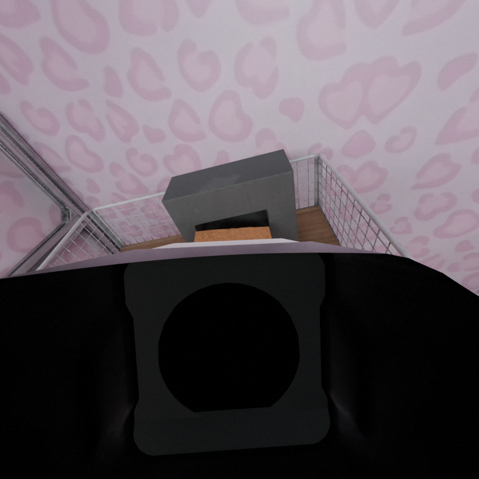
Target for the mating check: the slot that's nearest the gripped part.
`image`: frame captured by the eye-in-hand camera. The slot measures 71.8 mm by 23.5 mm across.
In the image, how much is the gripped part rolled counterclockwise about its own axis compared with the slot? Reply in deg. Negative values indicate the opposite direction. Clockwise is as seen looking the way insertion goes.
-12
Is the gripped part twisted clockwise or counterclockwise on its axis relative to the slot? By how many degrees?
clockwise, 12 degrees
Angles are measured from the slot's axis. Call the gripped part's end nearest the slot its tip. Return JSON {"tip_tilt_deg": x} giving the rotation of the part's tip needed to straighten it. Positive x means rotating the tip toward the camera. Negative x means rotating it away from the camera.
{"tip_tilt_deg": -5}
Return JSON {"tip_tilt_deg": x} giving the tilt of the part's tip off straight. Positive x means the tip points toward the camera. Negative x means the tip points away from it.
{"tip_tilt_deg": 5}
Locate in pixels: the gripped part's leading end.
(232, 233)
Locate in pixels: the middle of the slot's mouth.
(232, 226)
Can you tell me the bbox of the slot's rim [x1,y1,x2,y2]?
[193, 209, 270, 241]
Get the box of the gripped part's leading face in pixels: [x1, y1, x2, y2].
[197, 225, 268, 241]
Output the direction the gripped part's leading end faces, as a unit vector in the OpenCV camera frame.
[-0.05, -0.75, 0.66]
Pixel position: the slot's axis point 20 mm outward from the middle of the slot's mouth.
(232, 241)
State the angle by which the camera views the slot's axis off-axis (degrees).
41 degrees
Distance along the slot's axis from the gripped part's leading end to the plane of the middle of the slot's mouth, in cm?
1.0 cm
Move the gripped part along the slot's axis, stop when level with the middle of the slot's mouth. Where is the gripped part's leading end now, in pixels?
(232, 226)
